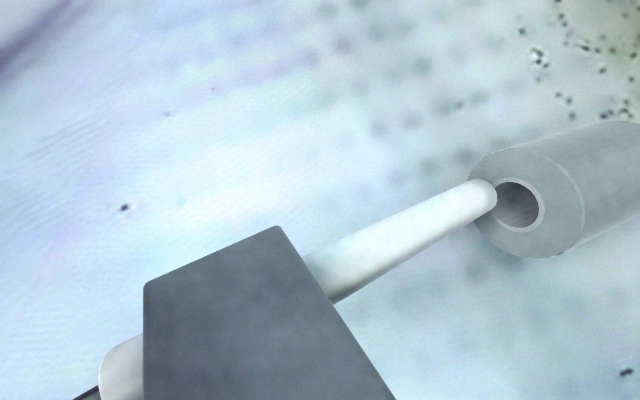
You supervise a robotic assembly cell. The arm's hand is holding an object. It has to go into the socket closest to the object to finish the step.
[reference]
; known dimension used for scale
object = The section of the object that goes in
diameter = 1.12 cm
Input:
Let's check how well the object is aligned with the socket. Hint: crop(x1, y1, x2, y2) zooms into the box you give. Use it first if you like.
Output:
crop(360, 80, 590, 310)
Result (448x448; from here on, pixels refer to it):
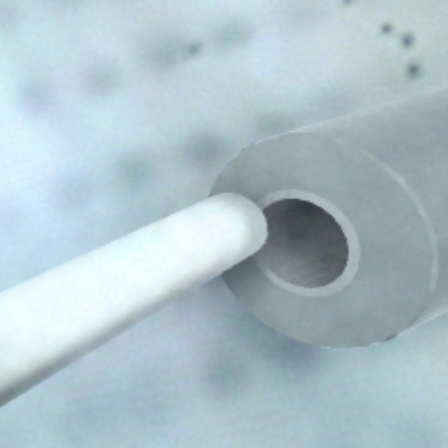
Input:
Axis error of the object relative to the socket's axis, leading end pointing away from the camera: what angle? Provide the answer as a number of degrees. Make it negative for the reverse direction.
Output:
+1
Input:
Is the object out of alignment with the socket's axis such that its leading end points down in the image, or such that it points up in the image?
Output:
Up
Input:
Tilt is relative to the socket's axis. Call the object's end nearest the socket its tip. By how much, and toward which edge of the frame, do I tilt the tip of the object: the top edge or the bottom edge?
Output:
7° toward the bottom edge
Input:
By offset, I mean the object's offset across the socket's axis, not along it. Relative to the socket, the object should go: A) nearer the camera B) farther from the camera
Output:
A
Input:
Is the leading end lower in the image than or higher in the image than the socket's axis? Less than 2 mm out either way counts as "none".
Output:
Higher
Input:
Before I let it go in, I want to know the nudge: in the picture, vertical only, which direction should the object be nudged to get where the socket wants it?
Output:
Down
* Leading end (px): (239, 220)
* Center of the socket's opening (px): (297, 243)
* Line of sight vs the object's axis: 42 deg
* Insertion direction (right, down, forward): [0.92, -0.26, 0.30]
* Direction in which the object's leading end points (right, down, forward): [0.87, -0.37, 0.33]
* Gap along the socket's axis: 4.1 mm
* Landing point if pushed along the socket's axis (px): (259, 213)
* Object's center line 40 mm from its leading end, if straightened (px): (8, 299)
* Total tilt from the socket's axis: 7 deg
